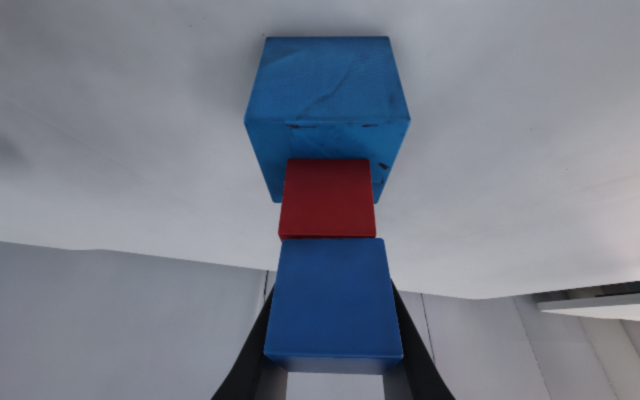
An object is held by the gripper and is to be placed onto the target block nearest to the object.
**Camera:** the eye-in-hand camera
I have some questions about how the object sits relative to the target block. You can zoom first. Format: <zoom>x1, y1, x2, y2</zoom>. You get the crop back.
<zoom>190, 160, 430, 400</zoom>
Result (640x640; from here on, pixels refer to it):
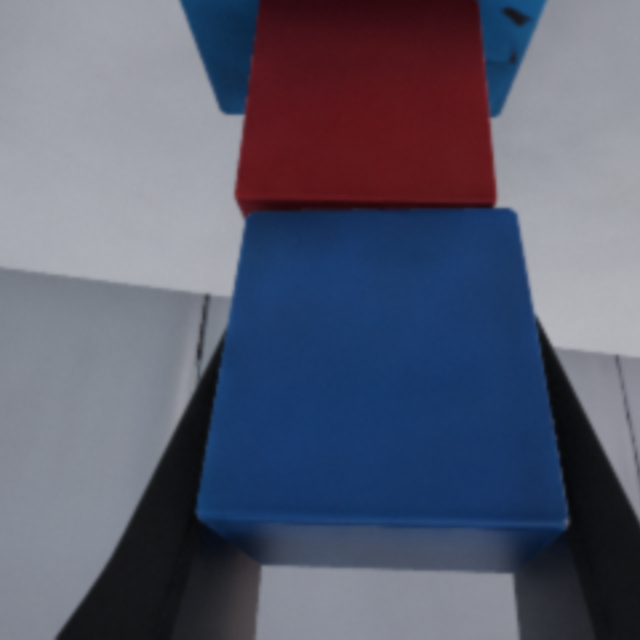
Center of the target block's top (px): (363, 245)
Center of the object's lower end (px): (382, 270)
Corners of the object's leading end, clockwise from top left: (244, 207), (517, 204), (490, 319), (283, 319)
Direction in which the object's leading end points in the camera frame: [0.03, -0.74, 0.67]
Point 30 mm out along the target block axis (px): (361, 529)
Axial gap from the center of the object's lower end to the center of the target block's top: 3 mm
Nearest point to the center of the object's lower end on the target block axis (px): (363, 269)
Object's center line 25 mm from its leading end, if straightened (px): (384, 508)

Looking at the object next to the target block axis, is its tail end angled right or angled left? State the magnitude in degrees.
0 degrees

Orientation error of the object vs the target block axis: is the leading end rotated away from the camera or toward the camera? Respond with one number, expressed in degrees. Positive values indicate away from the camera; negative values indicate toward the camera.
12

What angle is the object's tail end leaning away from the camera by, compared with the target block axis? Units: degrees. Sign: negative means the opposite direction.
-12

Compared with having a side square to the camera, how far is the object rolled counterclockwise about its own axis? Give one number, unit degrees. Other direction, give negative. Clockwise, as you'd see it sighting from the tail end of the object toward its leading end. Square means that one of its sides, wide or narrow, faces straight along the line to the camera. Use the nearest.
2

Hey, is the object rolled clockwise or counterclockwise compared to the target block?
Counterclockwise

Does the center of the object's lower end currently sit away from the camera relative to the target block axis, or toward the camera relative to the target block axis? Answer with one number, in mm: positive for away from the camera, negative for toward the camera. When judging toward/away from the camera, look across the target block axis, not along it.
0

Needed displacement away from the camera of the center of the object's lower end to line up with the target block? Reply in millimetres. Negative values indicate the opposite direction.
0
